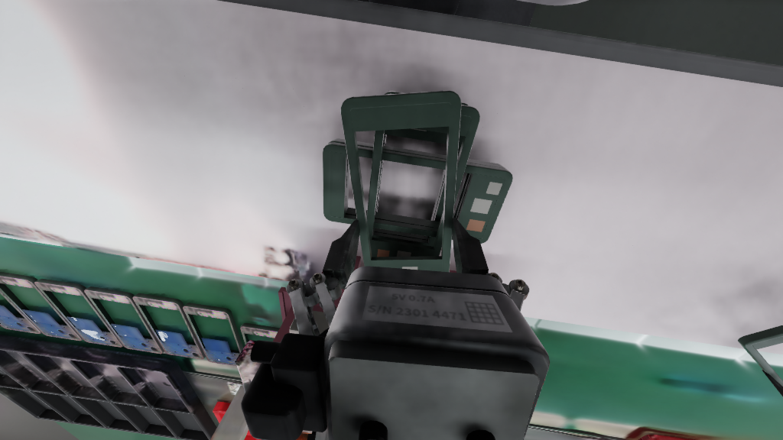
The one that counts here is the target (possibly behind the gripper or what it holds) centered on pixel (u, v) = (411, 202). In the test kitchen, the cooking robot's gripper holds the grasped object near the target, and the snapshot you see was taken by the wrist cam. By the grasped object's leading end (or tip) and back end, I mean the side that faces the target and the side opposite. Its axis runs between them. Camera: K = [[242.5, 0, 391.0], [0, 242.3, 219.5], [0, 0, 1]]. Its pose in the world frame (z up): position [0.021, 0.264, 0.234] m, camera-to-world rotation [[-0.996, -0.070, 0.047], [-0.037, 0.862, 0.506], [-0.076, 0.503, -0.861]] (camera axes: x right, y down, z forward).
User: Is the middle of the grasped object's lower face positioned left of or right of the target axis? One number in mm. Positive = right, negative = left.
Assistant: -5.7
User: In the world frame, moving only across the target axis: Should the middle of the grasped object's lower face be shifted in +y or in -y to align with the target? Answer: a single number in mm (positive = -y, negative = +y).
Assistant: -4.7
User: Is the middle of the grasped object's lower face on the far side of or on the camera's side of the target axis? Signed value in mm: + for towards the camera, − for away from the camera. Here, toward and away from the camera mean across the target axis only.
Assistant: 4.9
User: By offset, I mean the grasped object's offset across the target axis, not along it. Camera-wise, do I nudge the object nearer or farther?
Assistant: farther
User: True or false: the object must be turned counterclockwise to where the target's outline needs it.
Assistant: False
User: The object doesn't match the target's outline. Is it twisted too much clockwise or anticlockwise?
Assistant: anticlockwise
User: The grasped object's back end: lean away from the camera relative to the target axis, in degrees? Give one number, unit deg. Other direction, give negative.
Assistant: 0
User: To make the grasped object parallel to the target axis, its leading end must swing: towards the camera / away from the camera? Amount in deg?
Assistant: 0°
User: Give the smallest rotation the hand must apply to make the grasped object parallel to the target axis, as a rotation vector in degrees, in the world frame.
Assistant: [0, 1, 0]
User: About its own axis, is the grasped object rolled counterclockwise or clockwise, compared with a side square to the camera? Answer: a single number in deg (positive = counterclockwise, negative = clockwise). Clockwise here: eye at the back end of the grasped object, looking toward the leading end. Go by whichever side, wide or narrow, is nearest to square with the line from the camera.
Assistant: 3
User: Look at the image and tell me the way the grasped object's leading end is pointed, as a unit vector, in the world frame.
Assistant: [0.02, 0.01, -1.00]
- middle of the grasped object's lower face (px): [404, 208]
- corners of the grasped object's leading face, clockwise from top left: [340, 97], [460, 89], [447, 283], [368, 283]
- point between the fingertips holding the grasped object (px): [404, 218]
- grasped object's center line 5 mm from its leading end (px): [404, 211]
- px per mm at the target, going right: 1.1
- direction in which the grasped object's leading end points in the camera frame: [0.06, -0.50, 0.86]
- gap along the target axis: 21.4 mm
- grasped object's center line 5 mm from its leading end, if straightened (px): [404, 211]
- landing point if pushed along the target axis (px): [405, 197]
